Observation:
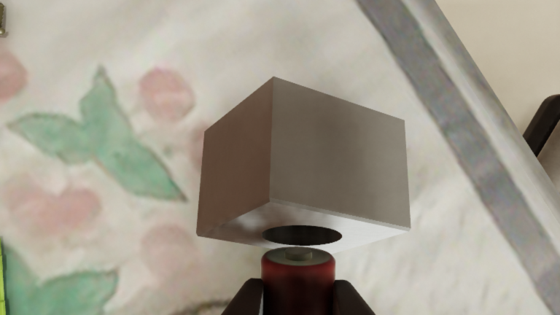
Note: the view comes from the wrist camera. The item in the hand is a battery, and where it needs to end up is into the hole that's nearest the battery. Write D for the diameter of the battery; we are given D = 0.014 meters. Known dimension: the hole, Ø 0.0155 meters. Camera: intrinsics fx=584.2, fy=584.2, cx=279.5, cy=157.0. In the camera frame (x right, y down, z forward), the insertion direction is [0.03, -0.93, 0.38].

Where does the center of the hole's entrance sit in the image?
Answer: [301, 236]
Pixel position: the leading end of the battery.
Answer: [298, 249]
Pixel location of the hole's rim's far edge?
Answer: [301, 245]
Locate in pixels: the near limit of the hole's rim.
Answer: [301, 225]
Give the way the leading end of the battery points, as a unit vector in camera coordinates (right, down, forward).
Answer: [0.02, -0.99, -0.12]
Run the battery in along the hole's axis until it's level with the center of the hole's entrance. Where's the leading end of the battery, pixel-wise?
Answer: [298, 234]
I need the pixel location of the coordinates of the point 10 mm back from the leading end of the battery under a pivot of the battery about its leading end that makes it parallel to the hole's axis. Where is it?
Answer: [297, 304]
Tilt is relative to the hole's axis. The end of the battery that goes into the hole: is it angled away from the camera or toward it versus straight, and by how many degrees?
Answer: Toward the camera, 29.2°
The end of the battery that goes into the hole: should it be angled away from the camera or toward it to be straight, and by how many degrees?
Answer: Away from the camera, 29.2°
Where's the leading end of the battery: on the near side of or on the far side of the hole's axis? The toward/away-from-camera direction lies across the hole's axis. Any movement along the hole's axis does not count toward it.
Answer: Near side
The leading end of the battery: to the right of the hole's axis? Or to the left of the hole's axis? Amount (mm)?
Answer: Left, 1 mm
